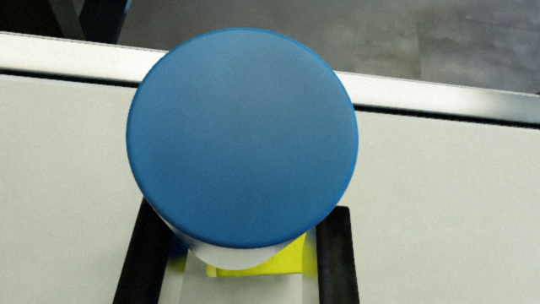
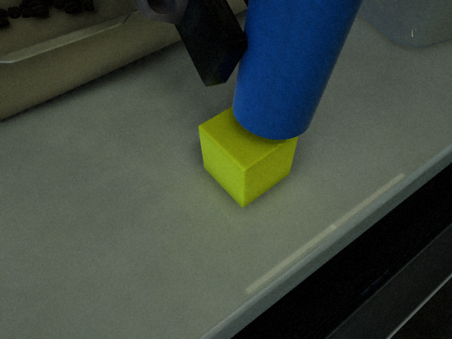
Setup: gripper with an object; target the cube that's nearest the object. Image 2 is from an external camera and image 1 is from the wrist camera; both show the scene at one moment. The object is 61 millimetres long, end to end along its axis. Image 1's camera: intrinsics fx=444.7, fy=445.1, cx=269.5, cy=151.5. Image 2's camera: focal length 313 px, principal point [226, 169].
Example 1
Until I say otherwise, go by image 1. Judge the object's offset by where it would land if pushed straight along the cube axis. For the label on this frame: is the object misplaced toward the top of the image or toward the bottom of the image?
Top
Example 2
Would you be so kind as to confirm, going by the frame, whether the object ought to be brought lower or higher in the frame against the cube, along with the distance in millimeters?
Lower, 2.2 mm
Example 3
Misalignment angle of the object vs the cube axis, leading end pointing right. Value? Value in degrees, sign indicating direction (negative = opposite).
7
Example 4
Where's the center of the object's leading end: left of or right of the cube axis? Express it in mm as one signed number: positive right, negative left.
-9.5
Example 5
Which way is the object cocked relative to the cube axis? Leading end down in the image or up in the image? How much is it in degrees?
Down, 1°
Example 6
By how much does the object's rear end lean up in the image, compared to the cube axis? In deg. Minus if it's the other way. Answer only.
1
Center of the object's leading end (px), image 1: [235, 209]
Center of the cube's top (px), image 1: [267, 221]
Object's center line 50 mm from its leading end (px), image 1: [246, 155]
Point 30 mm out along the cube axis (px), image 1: [299, 205]
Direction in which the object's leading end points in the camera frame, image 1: [-0.10, 0.29, 0.95]
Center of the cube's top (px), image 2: [248, 128]
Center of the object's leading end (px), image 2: [271, 111]
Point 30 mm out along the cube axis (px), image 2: [251, 60]
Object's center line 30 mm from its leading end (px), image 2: [292, 35]
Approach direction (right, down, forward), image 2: [0.02, 0.58, 0.81]
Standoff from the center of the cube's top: 4.9 mm
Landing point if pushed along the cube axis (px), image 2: [270, 120]
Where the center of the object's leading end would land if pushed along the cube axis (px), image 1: [232, 212]
